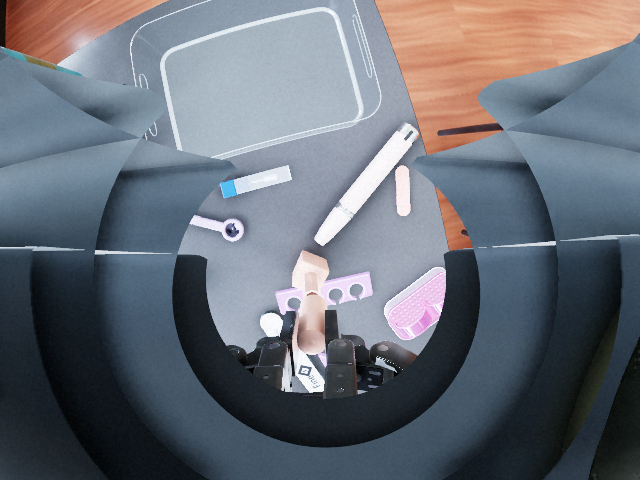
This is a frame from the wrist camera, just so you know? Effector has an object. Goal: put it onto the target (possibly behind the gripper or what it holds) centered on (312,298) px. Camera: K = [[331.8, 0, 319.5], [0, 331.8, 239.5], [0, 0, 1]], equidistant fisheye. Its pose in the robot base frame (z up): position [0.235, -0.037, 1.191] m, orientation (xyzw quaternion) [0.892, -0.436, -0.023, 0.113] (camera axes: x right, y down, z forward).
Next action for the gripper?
Swing the object's rear end 4 degrees to the right, pivoting on its leading end. Move the object 4.3 mm away from the viewer. Then slide it straight on.
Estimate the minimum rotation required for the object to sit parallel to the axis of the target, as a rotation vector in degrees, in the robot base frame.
[3, 2, 0]
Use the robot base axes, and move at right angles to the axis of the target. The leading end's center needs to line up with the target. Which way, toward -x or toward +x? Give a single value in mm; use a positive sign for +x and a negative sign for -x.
-3.5
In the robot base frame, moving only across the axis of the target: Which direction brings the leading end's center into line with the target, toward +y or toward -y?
-y
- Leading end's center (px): (313, 306)
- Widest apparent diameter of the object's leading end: 27 px
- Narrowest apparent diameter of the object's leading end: 24 px
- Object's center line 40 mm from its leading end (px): (312, 336)
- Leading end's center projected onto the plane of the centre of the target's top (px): (312, 293)
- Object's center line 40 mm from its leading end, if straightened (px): (316, 336)
